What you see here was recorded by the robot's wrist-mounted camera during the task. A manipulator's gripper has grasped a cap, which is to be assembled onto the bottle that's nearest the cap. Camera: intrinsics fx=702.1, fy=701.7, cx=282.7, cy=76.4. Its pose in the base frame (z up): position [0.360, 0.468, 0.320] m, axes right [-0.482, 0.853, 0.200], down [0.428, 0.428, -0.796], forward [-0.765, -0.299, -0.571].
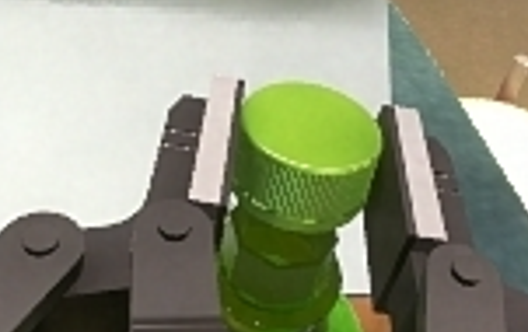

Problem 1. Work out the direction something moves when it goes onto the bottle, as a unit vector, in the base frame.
[0.00, 0.00, -1.00]

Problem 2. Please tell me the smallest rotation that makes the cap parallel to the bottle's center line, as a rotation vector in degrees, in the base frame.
[-1, 1, 0]

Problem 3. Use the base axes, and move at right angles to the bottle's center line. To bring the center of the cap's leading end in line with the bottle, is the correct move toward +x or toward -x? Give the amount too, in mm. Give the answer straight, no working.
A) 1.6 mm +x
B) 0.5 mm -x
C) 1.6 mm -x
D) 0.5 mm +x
A

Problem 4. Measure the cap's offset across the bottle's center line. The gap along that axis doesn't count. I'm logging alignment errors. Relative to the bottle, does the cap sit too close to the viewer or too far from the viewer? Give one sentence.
It sits too far from the viewer.

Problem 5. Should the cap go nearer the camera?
Yes

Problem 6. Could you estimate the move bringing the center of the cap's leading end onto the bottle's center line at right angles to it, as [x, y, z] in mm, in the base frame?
[1.6, 0.8, 0.0]

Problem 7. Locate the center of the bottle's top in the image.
(284, 225)

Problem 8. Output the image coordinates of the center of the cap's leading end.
(296, 179)

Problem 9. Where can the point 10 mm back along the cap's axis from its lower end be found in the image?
(306, 143)

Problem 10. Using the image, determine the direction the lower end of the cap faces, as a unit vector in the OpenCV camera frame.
[-0.19, 0.81, 0.55]

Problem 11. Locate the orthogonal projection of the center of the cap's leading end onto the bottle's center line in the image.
(296, 185)
